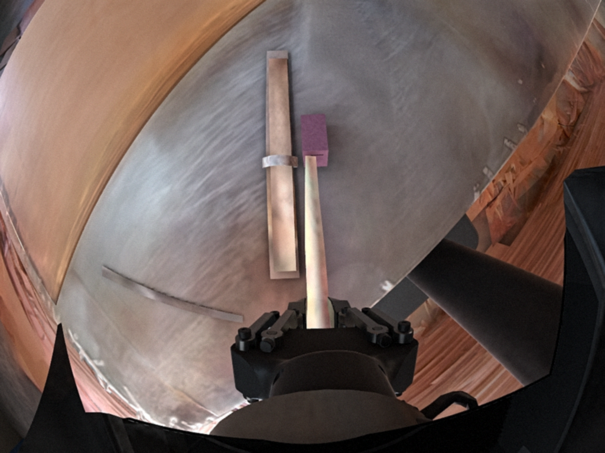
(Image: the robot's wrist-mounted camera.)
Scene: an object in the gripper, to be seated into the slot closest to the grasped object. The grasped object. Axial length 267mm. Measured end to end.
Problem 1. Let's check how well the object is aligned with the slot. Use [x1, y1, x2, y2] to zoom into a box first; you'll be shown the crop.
[260, 120, 360, 220]
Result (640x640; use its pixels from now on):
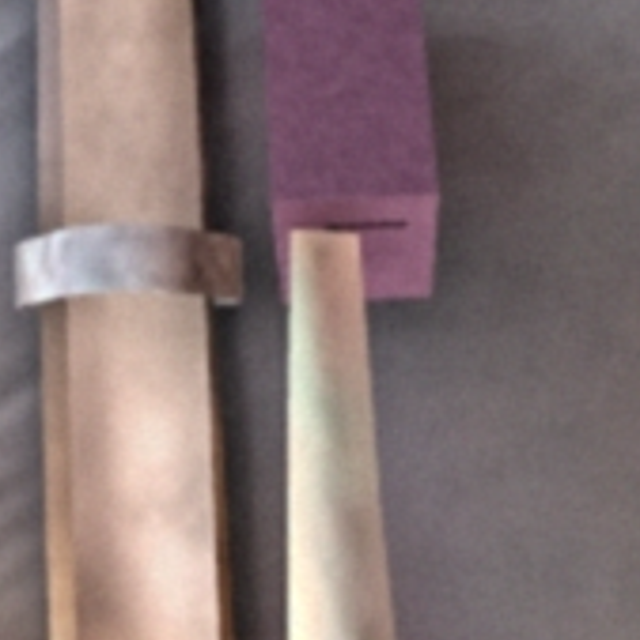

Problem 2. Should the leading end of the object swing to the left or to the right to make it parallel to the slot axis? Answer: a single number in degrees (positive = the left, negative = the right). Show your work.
Leading end at [324, 231]
50 mm back along its center line: [336, 475]
If it were straight, that would be at [338, 495]
The difference has a component of 0.1 px to the left
At about 6.12 px/mm, that's 0.1 / 6.12 = 0.0 mm
Its tail end leans asin(0.0 / 50) = 0° that way
Final answer: 0

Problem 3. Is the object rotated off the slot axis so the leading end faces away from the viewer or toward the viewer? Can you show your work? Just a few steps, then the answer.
If it were straight, the object would be seen about 61° from end-on
It's seen about 52° from end-on
Its tail end leans 61 - 52 = 9° toward the viewer, so its leading end points away from the viewer
Final answer: away
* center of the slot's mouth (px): [365, 225]
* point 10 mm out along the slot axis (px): [368, 275]
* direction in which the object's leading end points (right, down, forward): [-0.02, -0.92, 0.39]
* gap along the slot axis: 1.1 mm
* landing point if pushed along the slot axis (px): [324, 226]
